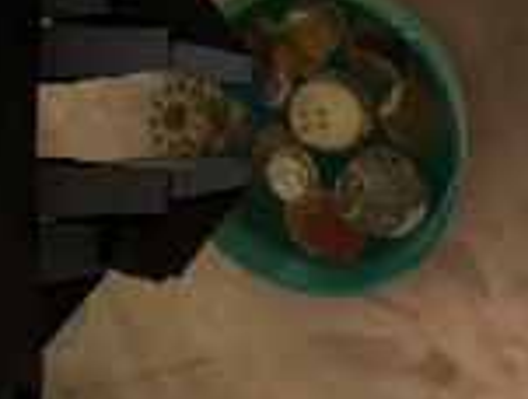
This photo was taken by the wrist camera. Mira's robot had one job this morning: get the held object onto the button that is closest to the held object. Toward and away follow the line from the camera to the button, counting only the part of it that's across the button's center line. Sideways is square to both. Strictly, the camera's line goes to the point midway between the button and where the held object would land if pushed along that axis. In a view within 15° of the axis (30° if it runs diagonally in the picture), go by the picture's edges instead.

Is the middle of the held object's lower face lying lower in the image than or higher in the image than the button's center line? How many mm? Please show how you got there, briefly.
Leading end at [199, 120], button at [225, 123]
Gap along the axis ≈ 14.1 mm
Pushed straight on, it lands at [223, 106]
Its miss has a component of 15.2 px up in the image
Scale that way ≈ 3.5 px/mm
Offset = 15.2 / 3.5 = 4.3 mm
Answer: higher, 4.3 mm
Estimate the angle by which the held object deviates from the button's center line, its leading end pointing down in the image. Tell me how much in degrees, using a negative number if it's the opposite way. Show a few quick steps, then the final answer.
Leading end at [199, 120]
10 mm back along its center line: [179, 119]
If it were straight, that would be at [180, 130]
The difference has a component of 9.8 px up in the image
At about 3.94 px/mm, that's 9.8 / 3.94 = 2.5 mm
Its back end leans asin(2.5 / 10) = 14° that way, so its leading end points down in the image
Answer: 14
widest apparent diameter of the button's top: 62 px
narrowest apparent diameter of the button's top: 51 px
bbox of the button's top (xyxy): [198, 92, 252, 152]
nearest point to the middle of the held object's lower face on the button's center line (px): [201, 137]
